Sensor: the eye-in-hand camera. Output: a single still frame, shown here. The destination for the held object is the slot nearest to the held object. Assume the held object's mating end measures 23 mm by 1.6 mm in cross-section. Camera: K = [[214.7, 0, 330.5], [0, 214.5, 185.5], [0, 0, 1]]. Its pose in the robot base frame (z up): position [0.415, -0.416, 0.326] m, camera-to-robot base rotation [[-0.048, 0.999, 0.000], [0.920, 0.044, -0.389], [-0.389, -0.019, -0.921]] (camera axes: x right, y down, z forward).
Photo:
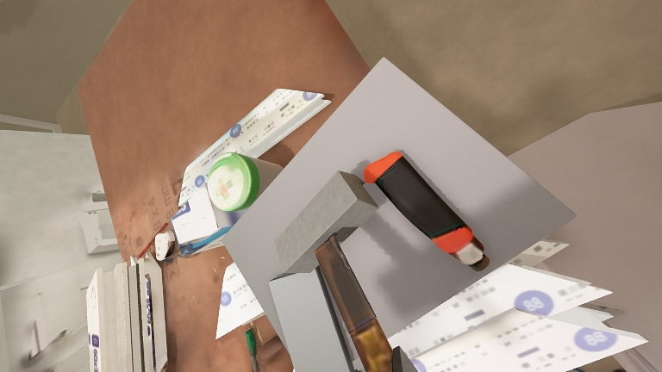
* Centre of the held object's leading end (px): (323, 243)
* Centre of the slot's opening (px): (326, 242)
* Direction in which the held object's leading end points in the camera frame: [-0.42, -0.71, 0.57]
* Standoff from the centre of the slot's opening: 6.9 mm
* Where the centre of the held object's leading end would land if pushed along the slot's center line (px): (320, 236)
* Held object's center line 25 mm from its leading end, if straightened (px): (336, 271)
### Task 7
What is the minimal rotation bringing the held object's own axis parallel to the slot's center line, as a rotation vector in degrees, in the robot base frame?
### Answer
[3, -4, 2]
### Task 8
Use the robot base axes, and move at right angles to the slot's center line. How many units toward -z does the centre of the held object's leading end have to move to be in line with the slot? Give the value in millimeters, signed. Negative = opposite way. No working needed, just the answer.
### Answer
12.1
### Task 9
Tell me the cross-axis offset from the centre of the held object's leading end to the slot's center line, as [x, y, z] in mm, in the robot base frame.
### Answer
[7.9, 0.3, -12.1]
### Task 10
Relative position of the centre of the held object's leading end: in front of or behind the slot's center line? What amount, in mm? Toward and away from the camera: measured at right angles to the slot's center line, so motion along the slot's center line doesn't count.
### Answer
14.3 mm in front
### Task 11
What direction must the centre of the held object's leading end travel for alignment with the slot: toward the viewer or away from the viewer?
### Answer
Away
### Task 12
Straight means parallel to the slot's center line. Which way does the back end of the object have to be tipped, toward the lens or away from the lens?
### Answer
Toward the lens
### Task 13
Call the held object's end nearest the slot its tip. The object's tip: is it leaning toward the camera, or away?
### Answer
toward
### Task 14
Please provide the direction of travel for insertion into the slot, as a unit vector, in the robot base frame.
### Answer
[-0.63, -0.64, -0.43]
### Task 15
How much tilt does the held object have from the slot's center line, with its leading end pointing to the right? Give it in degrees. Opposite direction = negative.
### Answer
-1
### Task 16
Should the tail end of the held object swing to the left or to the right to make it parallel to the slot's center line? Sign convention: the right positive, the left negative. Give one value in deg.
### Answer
-1
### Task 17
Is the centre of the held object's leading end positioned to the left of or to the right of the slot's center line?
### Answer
Left
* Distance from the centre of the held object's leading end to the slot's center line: 14.5 mm
